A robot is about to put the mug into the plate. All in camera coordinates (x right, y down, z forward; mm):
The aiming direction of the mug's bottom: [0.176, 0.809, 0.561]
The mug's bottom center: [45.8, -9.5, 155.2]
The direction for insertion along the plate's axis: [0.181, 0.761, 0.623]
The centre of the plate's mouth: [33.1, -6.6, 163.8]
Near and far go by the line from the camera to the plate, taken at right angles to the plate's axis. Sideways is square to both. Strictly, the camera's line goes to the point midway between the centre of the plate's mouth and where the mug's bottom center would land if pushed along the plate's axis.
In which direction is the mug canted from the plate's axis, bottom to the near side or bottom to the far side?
near side
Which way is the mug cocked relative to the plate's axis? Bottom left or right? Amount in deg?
0°
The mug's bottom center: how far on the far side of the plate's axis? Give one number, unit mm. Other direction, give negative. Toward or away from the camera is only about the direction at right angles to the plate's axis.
-2.4
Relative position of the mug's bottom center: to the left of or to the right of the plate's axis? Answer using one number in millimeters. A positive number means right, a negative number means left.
14.4
